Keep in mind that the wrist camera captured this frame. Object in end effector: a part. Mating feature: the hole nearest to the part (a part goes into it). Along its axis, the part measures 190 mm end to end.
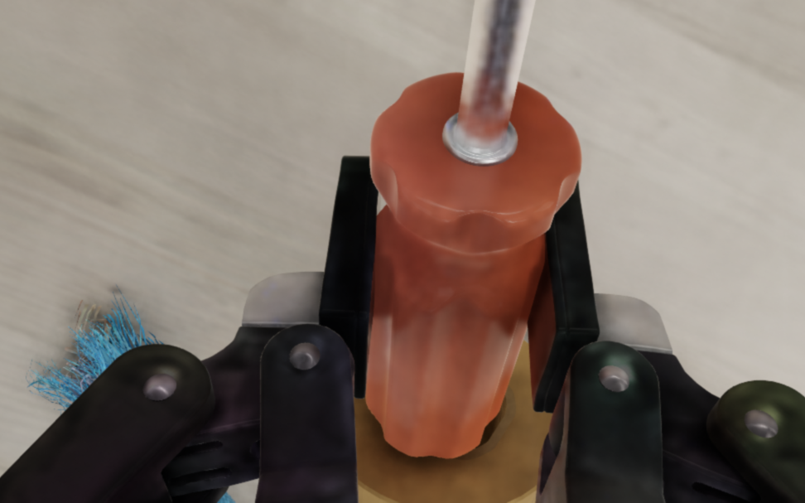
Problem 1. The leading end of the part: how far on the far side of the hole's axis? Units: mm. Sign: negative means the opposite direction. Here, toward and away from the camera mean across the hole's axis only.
-6.8
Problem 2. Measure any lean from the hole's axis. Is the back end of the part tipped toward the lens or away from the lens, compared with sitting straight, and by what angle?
Toward the lens, 13°
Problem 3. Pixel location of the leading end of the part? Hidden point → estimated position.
x=431, y=403
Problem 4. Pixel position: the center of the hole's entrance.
x=441, y=397
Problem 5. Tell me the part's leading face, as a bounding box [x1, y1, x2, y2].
[372, 351, 490, 460]
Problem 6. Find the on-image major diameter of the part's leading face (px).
119
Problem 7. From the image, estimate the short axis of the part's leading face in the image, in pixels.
108
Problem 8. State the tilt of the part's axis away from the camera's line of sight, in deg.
26
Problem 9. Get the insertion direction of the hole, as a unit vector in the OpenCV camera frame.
[-0.10, 0.76, 0.64]
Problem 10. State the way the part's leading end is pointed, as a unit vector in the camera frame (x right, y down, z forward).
[-0.05, 0.60, 0.80]
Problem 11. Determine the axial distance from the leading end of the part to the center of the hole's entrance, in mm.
5.6
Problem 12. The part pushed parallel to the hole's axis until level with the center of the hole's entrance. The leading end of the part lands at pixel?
x=429, y=418
